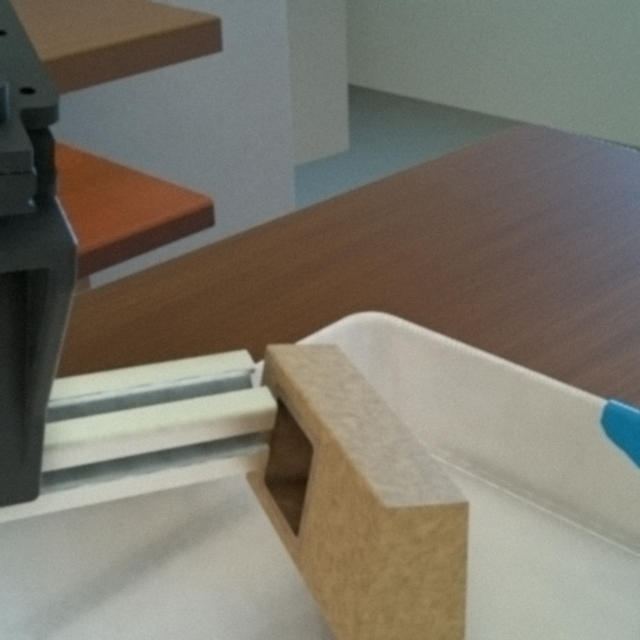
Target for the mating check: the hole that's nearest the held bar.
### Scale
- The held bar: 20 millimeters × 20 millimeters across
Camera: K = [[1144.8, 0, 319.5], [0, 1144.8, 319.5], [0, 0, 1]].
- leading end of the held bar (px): [255, 409]
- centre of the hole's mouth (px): [287, 465]
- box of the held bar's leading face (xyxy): [235, 347, 277, 470]
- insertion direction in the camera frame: [0.92, -0.01, 0.39]
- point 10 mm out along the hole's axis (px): [244, 468]
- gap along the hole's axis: 4 mm
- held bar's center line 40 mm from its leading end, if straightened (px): [79, 416]
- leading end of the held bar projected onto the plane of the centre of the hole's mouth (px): [270, 408]
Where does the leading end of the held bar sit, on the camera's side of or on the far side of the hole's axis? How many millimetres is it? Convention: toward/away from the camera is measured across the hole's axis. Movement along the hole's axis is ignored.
far side, 9 mm
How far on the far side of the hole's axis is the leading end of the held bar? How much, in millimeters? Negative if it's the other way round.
9
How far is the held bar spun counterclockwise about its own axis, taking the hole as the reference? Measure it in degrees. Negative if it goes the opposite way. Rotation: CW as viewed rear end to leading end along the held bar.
-13.5
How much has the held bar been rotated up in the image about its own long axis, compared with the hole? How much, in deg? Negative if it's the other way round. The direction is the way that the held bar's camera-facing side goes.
-13.5
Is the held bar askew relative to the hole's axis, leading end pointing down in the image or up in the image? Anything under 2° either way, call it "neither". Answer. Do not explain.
up
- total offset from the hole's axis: 16 mm
